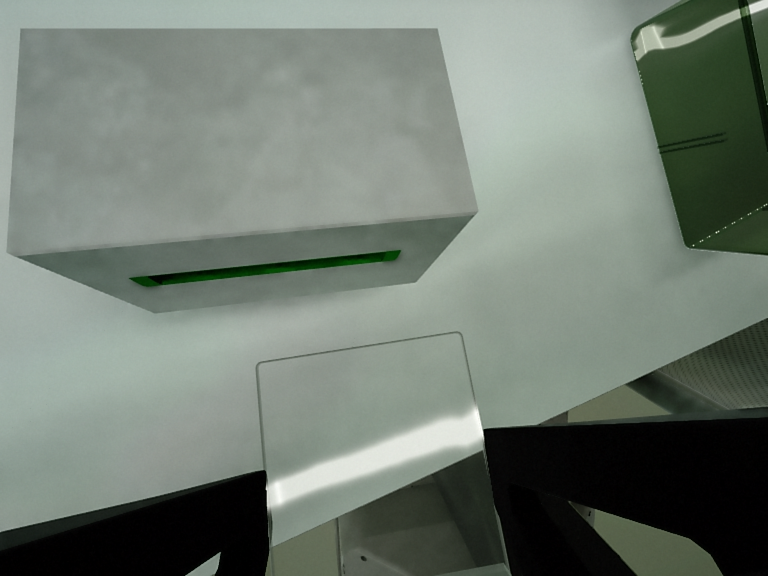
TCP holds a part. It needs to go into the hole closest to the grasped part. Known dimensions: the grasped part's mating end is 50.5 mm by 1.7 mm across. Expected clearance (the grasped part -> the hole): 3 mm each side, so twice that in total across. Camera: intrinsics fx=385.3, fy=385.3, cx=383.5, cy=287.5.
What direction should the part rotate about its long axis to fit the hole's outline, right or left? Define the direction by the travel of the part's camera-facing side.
right
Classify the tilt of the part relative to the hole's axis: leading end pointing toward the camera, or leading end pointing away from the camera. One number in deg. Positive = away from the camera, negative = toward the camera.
+0.4
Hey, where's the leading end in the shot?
(359, 346)
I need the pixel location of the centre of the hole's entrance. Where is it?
(275, 268)
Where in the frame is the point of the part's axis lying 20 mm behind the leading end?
(371, 432)
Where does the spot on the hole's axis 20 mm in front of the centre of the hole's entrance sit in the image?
(282, 347)
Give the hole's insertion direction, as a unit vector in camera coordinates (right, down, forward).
[-0.15, -0.96, 0.22]
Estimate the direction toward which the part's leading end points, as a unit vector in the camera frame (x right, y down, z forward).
[-0.15, -0.96, 0.22]
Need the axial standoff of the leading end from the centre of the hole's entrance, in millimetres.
23
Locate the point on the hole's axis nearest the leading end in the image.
(283, 357)
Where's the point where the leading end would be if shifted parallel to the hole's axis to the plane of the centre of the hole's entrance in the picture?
(347, 258)
